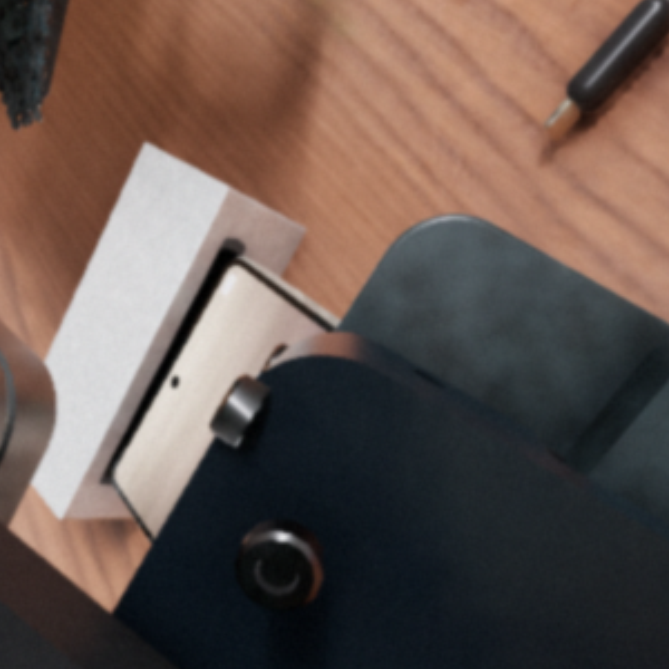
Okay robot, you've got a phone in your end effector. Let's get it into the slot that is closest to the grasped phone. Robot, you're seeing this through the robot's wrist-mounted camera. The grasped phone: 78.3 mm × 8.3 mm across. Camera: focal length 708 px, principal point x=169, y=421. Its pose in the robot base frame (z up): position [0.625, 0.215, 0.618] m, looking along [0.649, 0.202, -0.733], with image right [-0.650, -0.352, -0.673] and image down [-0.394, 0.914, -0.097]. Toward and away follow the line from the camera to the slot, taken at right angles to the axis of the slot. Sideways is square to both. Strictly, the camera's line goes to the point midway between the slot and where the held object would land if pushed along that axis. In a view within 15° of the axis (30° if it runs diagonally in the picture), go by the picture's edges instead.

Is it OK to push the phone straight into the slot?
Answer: No. Swing the phone's tail end 5° up in the image and 7° away from the camera, pivoting on its leading end. Shift the phone 5 mm away from the camera. Then guide it straight in.

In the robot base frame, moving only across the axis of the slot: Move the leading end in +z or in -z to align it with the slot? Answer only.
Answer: -z

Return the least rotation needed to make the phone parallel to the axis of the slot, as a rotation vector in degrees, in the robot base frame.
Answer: [-1, -8, 3]

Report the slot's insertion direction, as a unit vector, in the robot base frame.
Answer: [0.99, -0.16, 0.00]

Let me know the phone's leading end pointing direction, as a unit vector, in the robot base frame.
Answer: [0.97, -0.20, -0.14]

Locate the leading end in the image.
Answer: x=175, y=372

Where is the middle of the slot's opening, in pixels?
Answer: x=169, y=369

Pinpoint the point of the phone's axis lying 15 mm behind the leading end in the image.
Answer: x=201, y=400

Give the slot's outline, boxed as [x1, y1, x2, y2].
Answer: [102, 247, 241, 477]

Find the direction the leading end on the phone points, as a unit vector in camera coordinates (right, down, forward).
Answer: [-0.47, -0.56, 0.69]

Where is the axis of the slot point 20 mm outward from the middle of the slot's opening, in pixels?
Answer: x=210, y=404

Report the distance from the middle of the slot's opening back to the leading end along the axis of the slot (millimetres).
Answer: 7 mm

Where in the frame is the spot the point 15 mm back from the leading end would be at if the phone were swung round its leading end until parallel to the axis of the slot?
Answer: x=207, y=399

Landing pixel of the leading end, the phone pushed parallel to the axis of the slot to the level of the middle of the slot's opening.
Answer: x=162, y=361
